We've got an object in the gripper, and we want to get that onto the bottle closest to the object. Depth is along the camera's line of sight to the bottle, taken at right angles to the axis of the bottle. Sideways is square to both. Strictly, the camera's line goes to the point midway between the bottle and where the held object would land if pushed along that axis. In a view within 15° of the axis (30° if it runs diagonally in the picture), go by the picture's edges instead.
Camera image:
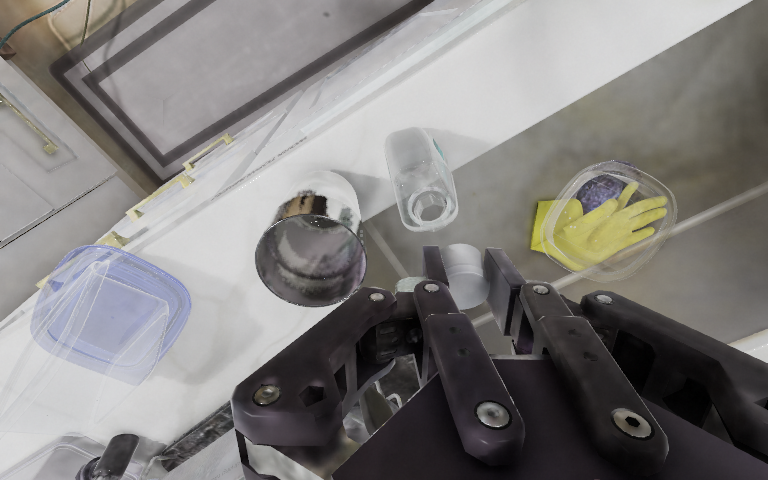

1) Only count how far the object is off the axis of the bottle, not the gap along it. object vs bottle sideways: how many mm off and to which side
2.3 mm, right

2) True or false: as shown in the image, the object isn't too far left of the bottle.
True

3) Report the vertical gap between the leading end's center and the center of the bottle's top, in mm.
32.7

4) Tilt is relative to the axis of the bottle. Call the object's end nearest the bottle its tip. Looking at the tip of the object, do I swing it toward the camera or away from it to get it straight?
Away

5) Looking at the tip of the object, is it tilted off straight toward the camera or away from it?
Toward

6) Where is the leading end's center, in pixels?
[457, 262]

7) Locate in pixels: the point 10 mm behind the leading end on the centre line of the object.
[460, 277]

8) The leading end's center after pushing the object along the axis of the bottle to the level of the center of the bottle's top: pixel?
[443, 228]

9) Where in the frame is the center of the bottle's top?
[433, 217]

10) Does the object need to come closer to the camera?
Yes.

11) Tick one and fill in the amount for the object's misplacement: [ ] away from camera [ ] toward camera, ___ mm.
Away from camera, 8.6 mm
